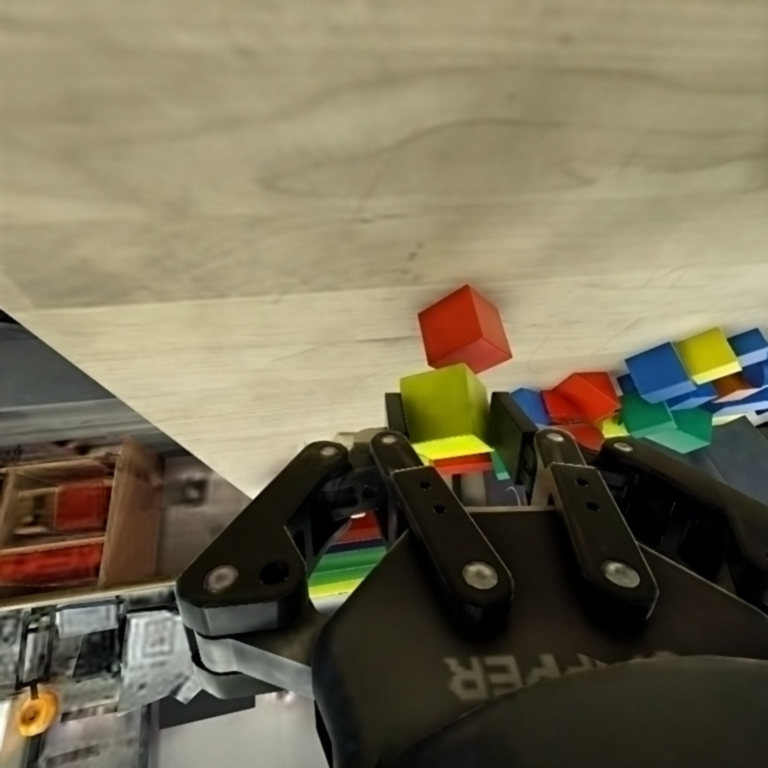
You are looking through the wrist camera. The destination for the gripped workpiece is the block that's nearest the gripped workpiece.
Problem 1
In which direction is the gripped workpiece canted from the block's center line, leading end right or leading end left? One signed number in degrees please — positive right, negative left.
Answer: 7
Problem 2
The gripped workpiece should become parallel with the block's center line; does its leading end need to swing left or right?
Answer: Left
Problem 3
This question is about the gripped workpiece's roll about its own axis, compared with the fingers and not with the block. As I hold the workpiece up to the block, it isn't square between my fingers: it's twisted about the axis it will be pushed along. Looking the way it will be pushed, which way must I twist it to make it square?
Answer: Clockwise
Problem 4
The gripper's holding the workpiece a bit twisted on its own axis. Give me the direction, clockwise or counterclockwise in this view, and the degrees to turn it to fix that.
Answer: Clockwise, 31°
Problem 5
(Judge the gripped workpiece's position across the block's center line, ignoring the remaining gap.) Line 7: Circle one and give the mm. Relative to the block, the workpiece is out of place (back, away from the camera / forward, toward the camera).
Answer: Forward, toward the camera, 12 mm
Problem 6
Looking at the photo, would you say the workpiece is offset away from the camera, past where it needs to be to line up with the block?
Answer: No
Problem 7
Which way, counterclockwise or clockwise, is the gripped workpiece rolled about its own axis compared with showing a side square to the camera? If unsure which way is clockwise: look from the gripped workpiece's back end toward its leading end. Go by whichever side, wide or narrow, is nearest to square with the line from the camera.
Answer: Counterclockwise
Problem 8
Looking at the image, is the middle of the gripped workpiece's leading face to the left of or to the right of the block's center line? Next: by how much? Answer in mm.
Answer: Left, 14 mm
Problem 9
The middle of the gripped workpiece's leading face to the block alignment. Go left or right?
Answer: Right
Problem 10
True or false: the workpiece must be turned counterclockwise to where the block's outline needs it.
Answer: True
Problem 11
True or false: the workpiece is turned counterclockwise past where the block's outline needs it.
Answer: False
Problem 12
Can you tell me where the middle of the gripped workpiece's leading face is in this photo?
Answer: (444, 382)
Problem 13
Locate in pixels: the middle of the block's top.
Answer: (471, 362)
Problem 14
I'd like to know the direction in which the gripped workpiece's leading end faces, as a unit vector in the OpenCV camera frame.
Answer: [-0.02, -0.92, 0.40]
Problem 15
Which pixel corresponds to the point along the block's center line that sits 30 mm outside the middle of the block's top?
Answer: (486, 422)
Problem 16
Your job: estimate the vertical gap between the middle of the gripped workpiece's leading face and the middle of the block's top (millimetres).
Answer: 12 mm
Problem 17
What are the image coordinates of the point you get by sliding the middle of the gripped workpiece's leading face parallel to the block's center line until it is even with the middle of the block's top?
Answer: (438, 358)
